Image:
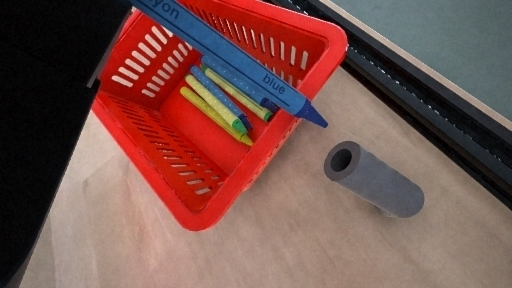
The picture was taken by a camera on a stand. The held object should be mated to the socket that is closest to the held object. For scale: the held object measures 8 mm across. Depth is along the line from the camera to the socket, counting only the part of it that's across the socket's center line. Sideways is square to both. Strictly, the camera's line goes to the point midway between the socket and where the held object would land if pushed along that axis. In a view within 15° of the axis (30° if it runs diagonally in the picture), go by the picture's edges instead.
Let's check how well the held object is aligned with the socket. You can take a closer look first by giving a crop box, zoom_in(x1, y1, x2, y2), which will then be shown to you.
zoom_in(250, 80, 380, 210)
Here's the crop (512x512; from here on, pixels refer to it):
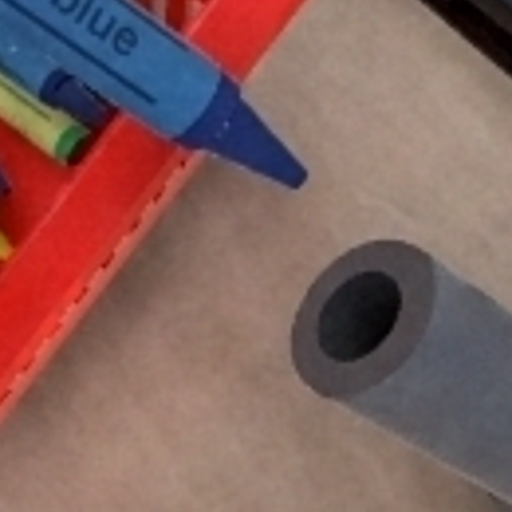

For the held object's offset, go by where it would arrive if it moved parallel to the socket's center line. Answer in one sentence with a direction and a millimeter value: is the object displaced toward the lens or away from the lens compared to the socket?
It is displaced 5.4 mm away from the lens.

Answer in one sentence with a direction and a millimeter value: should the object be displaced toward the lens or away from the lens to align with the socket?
It should be displaced 5.4 mm toward the lens.

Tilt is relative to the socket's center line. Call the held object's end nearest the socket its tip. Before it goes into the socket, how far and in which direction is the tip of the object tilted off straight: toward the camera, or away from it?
3° toward the camera
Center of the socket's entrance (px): [356, 315]
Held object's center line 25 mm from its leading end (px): [92, 31]
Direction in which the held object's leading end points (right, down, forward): [0.82, 0.49, 0.29]
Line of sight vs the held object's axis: 60 degrees
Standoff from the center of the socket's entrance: 10.1 mm
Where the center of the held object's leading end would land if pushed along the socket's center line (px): [374, 230]
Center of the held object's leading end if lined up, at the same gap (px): [280, 267]
